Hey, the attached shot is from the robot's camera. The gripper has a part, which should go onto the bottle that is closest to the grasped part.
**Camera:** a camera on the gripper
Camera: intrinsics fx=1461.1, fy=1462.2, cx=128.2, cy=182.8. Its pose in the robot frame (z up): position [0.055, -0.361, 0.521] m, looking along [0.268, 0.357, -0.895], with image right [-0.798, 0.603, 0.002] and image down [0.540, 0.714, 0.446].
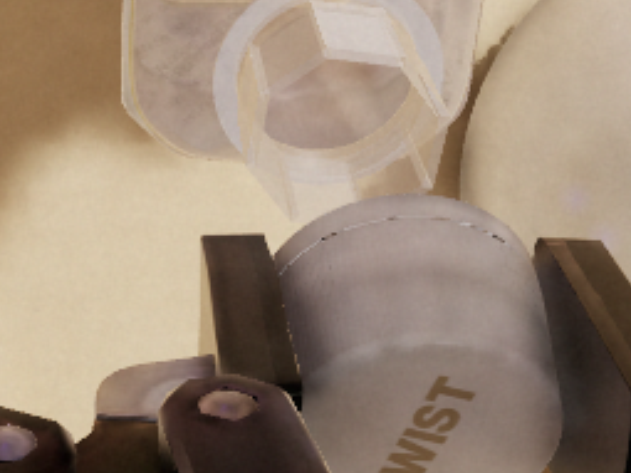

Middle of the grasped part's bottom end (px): (394, 301)
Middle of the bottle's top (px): (347, 142)
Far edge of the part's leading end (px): (426, 393)
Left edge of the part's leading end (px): (260, 333)
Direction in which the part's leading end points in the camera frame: [0.01, -0.62, 0.79]
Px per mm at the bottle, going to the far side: 7.0
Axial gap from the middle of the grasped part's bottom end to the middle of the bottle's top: 26.6 mm
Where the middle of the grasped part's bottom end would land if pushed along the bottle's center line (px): (361, 196)
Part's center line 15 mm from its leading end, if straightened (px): (418, 375)
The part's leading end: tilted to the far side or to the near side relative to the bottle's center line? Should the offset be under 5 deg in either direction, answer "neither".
Near side
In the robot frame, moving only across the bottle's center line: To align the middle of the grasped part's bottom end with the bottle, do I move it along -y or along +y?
-y
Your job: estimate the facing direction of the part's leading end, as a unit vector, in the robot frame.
[-0.13, -0.15, -0.98]
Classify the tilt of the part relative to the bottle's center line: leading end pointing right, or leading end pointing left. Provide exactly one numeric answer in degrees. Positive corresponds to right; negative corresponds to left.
5
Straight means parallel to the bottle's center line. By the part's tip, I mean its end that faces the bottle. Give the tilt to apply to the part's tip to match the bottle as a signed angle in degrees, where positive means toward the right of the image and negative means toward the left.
-5°
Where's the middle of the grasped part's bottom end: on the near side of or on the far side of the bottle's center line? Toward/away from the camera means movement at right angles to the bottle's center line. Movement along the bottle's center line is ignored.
Far side
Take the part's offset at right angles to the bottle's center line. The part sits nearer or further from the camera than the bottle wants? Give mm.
Further, 8.3 mm.
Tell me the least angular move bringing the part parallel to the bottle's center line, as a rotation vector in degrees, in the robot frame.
[9, -8, 0]
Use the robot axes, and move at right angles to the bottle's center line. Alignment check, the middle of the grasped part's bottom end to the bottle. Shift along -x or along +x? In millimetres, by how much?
-x, 2.8 mm
